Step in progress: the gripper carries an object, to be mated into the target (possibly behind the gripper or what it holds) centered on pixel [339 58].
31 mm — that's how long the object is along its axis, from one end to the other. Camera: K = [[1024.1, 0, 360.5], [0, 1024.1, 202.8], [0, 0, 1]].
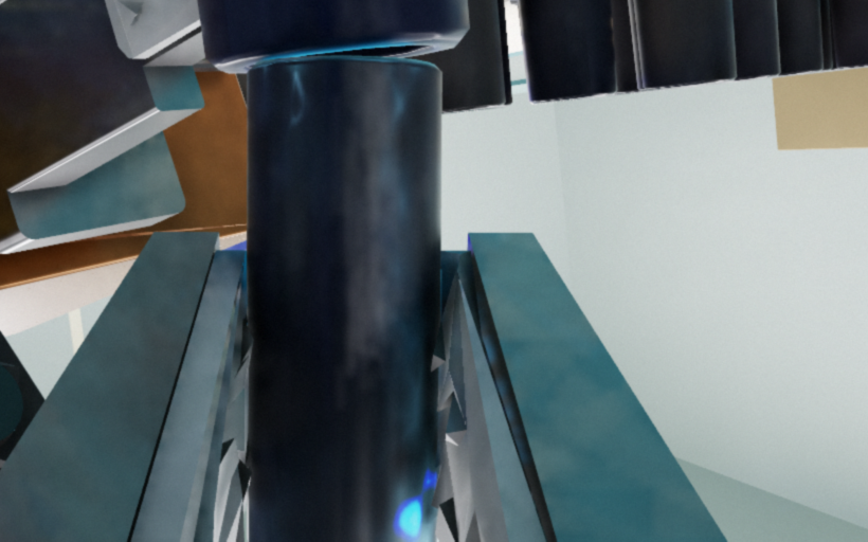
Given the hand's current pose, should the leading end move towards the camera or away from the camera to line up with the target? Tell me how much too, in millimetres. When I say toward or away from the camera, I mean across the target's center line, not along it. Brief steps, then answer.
Leading end at (344,65), target at (339,58)
Gap along the axis ≈ 1.1 mm
Pushed straight in, it lands at (343,48)
Its miss has a component of 9.0 px towards the camera
Scale that way ≈ 1.04 px/mm
Offset = 9.0 / 1.04 = 8.7 mm
Final answer: 8.7 mm away
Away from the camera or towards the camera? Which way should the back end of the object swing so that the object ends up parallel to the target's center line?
away
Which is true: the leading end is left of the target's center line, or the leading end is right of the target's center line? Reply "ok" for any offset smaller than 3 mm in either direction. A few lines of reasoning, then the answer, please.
Leading end at (344,65), target at (339,58)
Gap along the axis ≈ 1.1 mm
Pushed straight in, it lands at (343,48)
Its miss has a component of 4.4 px right
Scale that way ≈ 14.56 px/mm
Offset = 4.4 / 14.56 = 0.3 mm
Final answer: ok
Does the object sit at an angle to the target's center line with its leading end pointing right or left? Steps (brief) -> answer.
Leading end at (344,65)
30 mm back along its center line: (343,526)
If it were straight, that would be at (395,515)
The difference has a component of 52.7 px left
At about 15.13 px/mm, that's 52.7 / 15.13 = 3.5 mm
Its back end leans asin(3.5 / 30) = 7° that way, so its leading end points right
Final answer: right
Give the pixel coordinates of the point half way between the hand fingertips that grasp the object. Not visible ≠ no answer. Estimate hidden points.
(343,343)
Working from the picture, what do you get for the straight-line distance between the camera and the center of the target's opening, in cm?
7.5 cm
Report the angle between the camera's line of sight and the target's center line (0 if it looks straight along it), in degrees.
86
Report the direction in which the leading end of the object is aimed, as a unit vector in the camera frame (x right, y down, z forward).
[0.00, -1.00, -0.03]
